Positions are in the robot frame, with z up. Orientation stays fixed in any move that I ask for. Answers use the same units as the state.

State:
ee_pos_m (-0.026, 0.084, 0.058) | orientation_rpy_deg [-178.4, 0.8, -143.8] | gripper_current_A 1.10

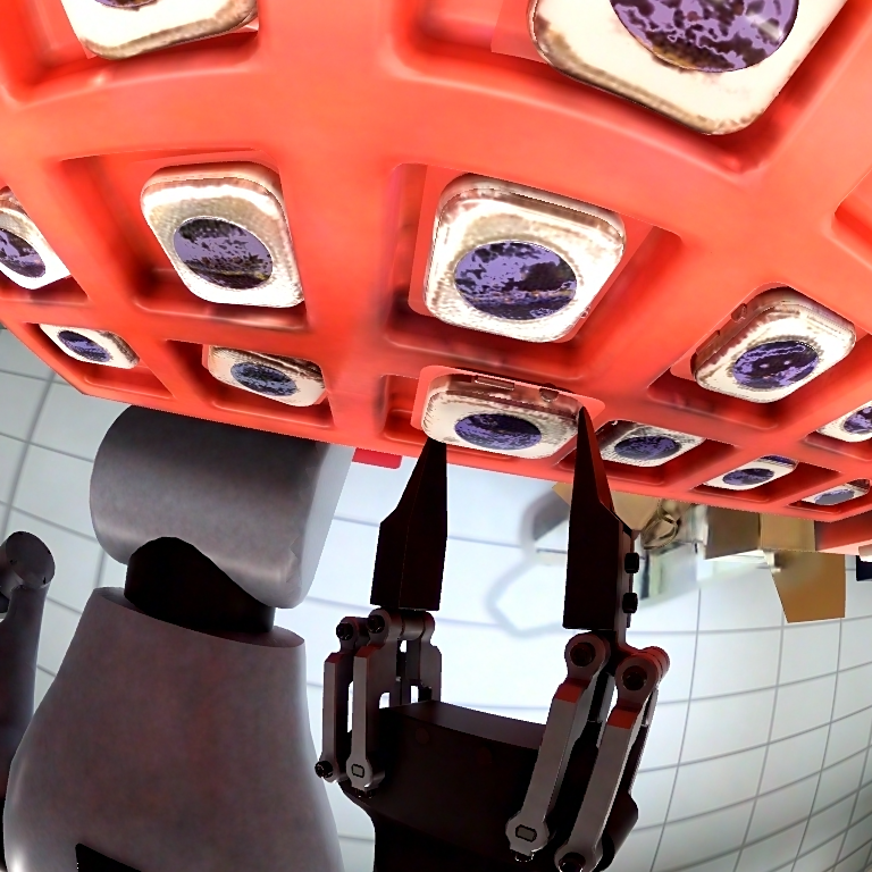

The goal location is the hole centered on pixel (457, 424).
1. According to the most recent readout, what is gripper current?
1.10 A

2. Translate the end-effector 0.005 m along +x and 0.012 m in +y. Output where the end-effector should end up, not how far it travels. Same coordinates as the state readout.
(-0.021, 0.096, 0.058)

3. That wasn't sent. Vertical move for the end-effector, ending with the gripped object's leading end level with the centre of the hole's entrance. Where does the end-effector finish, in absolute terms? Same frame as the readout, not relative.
(-0.026, 0.084, 0.057)
